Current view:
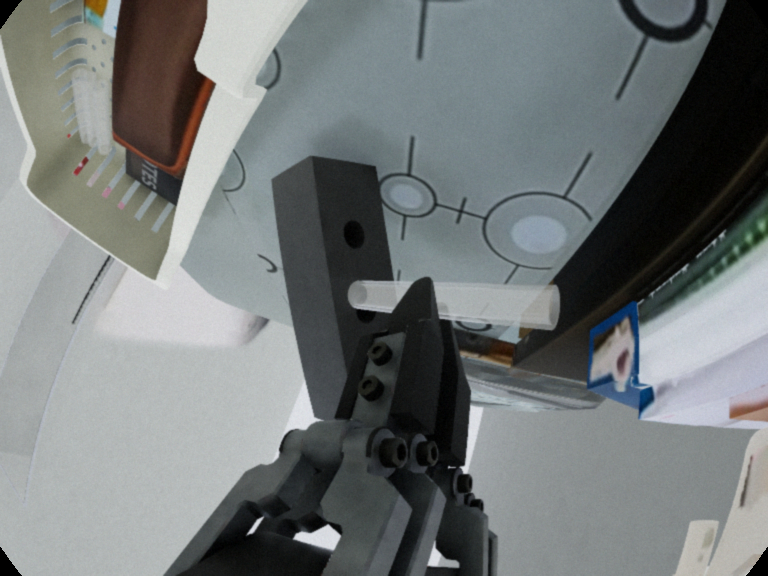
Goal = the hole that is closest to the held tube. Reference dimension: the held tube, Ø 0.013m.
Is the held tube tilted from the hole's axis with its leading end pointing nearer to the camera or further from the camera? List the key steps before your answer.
Leading end at (359, 294)
50 mm back along its center line: (448, 300)
If it were straight, that would be at (457, 287)
The difference has a component of 8.1 px nearer to the camera
At about 1.29 px/mm, that's 8.1 / 1.29 = 6.3 mm
Its tail end leans asin(6.3 / 50) = 7° that way, so its leading end points further from the camera
=> further
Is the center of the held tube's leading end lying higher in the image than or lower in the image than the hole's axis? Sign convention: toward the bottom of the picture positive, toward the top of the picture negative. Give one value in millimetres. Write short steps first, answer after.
Leading end at (359, 294), hole at (366, 309)
Gap along the axis ≈ 1.8 mm
Pushed straight in, it lands at (356, 294)
Its miss has a component of 14.8 px toward the top of the picture
Scale that way ≈ 2.13 px/mm
Offset = 14.8 / 2.13 = 6.9 mm
=> -6.9
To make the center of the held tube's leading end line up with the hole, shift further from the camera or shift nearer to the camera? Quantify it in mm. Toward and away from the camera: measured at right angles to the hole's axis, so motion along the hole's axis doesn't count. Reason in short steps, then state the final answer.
Leading end at (359, 294), hole at (366, 309)
Gap along the axis ≈ 1.8 mm
Pushed straight in, it lands at (356, 294)
Its miss has a component of 9.4 px nearer to the camera
Scale that way ≈ 1.48 px/mm
Offset = 9.4 / 1.48 = 6.4 mm
=> further, 6.4 mm
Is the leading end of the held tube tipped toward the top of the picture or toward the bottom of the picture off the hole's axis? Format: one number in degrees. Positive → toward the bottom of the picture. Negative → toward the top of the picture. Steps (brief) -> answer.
Leading end at (359, 294)
50 mm back along its center line: (448, 300)
If it were straight, that would be at (457, 287)
The difference has a component of 12.9 px toward the bottom of the picture
At about 2.81 px/mm, that's 12.9 / 2.81 = 4.6 mm
Its tail end leans asin(4.6 / 50) = 5° that way, so its leading end points toward the top of the picture
=> -5
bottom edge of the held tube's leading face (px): (358, 308)
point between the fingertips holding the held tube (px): (428, 291)
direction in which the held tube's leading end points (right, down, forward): [-0.68, -0.03, 0.73]
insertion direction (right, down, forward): [-0.76, 0.06, 0.64]
